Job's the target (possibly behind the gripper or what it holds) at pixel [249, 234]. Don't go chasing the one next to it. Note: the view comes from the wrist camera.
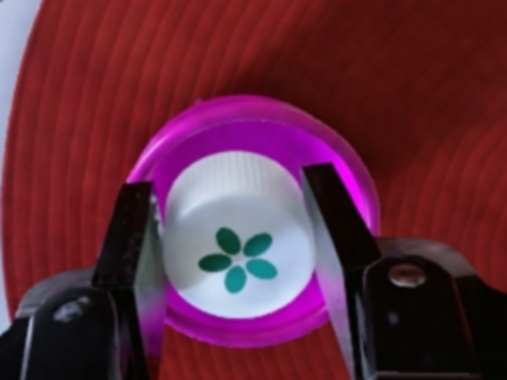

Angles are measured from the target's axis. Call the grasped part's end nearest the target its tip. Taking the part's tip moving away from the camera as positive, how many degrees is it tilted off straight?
-6°
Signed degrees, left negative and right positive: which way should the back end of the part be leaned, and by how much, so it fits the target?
+4°
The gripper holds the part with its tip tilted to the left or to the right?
The tip is tilted to the right.
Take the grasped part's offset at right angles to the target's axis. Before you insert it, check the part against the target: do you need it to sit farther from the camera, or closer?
Farther
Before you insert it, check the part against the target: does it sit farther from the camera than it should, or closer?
Closer
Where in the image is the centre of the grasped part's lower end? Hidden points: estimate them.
[234, 210]
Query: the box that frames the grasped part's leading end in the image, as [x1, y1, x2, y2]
[165, 148, 304, 267]
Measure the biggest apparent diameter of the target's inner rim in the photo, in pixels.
238 px
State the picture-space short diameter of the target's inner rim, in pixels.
217 px
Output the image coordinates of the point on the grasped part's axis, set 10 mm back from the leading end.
[237, 239]
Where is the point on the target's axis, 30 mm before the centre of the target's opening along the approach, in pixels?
[271, 320]
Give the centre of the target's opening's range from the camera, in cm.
15.1 cm
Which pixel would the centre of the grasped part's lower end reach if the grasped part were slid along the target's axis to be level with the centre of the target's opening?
[232, 200]
